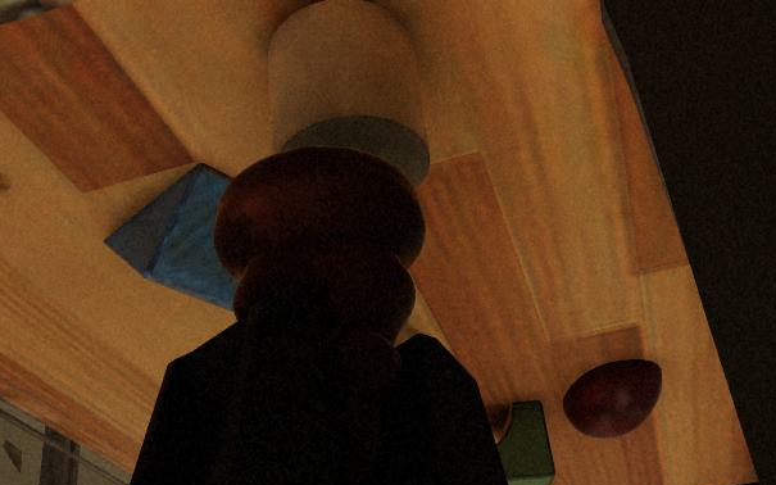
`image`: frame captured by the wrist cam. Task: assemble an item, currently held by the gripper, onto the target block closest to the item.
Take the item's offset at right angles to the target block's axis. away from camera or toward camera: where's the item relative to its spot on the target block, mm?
toward camera, 11 mm
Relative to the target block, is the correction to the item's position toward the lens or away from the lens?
Away from the lens
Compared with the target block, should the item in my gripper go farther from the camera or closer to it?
It should go farther from the camera.
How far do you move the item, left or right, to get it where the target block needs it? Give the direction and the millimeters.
6 mm right
